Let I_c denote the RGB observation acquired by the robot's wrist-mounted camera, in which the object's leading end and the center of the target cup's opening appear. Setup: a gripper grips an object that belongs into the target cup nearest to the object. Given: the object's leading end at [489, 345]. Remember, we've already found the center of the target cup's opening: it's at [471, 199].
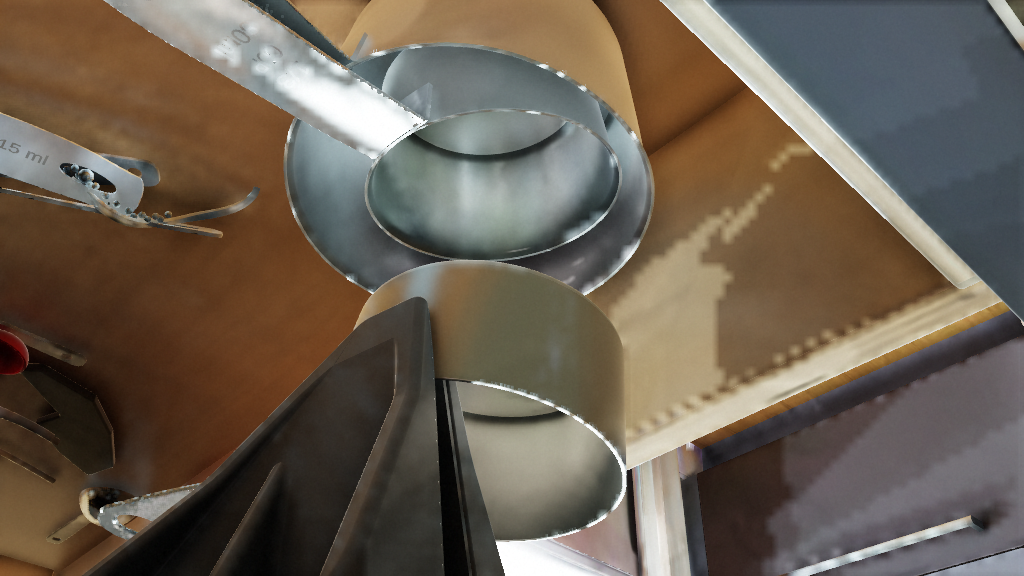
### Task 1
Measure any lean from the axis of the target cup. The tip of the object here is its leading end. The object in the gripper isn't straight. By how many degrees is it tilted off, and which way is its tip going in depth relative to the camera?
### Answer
2°, tip away from the camera
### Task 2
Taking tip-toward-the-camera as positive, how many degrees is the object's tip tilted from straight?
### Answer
-2 degrees
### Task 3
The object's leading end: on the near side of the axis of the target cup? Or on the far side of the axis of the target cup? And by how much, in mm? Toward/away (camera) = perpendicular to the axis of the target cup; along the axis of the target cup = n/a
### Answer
Far side, 2 mm
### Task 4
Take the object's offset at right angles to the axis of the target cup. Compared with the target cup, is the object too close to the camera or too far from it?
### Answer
Too far
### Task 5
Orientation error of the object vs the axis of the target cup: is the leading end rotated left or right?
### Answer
Right
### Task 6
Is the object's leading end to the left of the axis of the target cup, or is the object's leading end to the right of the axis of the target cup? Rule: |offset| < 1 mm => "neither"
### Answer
Right
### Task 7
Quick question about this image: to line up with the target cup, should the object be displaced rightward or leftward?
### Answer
It should be displaced leftward.
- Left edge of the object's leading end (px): [361, 329]
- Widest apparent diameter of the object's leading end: 259 px
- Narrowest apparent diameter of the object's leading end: 161 px
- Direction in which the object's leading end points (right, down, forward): [0.10, -0.73, 0.68]
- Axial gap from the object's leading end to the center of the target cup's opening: 40 mm
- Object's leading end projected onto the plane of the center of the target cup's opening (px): [496, 206]
